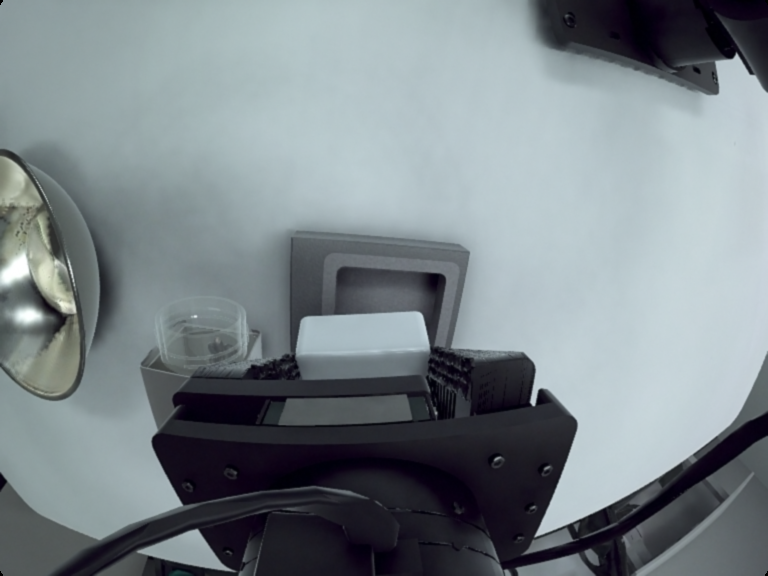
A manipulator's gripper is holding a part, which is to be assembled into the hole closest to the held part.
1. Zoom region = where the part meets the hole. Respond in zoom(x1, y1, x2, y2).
zoom(240, 210, 490, 460)
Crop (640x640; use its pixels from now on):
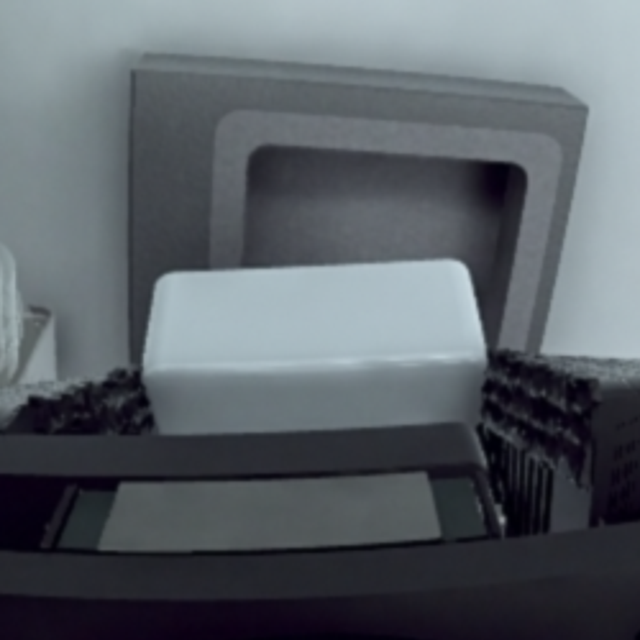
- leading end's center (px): [318, 370]
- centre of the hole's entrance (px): [377, 284]
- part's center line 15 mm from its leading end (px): [320, 427]
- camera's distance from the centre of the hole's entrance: 18.4 cm
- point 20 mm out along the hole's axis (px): [389, 328]
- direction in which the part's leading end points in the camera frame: [-0.07, -0.61, 0.79]
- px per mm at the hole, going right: 4.6
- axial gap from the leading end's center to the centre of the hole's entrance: 15 mm
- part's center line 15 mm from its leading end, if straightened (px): [322, 410]
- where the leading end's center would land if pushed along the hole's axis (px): [314, 336]

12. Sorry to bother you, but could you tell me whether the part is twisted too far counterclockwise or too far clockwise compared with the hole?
Counterclockwise

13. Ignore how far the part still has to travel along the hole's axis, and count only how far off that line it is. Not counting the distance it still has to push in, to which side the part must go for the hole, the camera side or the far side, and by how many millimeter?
To the camera side, 10 mm.

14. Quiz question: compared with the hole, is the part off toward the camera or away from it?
Away from it

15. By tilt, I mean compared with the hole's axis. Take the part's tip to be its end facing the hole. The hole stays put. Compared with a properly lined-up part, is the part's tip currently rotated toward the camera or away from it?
The tip is rotated 17° toward the camera.

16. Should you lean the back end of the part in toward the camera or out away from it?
toward
